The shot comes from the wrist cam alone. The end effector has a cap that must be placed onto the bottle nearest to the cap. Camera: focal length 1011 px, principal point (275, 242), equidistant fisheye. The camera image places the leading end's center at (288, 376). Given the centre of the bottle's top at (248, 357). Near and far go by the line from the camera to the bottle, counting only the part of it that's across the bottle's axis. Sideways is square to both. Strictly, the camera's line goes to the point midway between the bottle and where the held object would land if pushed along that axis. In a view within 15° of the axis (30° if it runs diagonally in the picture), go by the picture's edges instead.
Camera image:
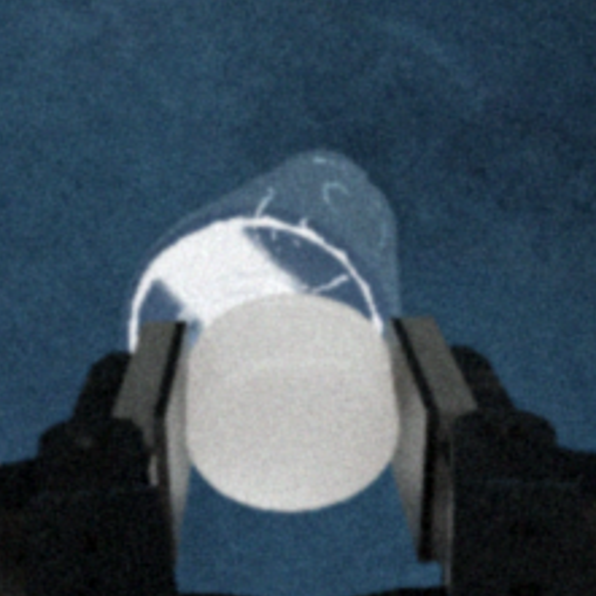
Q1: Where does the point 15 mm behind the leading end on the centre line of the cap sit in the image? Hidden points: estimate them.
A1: (293, 442)
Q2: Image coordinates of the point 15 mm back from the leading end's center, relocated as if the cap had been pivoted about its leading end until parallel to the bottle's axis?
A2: (278, 405)
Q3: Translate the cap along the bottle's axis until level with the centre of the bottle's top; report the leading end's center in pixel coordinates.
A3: (306, 330)
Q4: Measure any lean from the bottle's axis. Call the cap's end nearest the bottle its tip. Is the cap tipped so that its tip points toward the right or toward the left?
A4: Its tip points toward the left.
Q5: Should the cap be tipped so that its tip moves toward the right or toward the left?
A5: Its tip should move toward the right.
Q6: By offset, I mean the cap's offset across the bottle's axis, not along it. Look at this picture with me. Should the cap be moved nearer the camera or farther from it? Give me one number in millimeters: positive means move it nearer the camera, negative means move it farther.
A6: -9.6 mm
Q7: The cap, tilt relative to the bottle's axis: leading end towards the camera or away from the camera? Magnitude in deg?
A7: towards, 19°
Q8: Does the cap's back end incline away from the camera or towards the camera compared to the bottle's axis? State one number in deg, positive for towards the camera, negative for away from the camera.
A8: -19
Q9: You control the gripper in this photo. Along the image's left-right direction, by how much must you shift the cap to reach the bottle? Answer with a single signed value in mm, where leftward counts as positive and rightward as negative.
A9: +7.6 mm
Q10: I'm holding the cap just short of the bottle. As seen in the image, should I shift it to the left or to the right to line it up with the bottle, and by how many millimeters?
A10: To the left, 7.6 mm
